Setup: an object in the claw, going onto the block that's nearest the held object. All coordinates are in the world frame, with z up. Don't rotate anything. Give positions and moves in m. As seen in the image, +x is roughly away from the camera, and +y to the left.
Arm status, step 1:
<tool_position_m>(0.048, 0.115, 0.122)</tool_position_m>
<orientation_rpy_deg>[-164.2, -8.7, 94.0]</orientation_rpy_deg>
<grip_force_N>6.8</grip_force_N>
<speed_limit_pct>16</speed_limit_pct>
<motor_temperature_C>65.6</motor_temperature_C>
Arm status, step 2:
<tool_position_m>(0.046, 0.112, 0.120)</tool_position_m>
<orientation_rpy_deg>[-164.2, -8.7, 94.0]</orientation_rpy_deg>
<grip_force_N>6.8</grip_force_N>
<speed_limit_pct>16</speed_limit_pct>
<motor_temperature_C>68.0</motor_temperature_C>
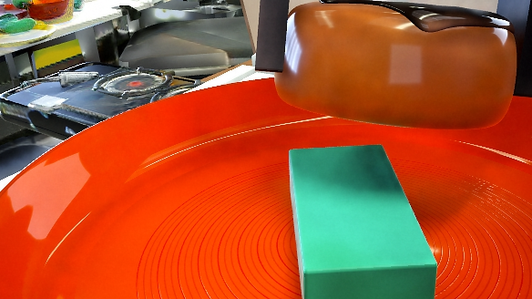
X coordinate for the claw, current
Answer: 0.046
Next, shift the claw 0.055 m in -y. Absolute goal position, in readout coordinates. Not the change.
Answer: (0.046, 0.057, 0.120)
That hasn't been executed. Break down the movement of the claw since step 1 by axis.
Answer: (-0.002, -0.003, -0.002)
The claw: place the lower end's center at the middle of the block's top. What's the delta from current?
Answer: (-0.019, 0.010, -0.015)
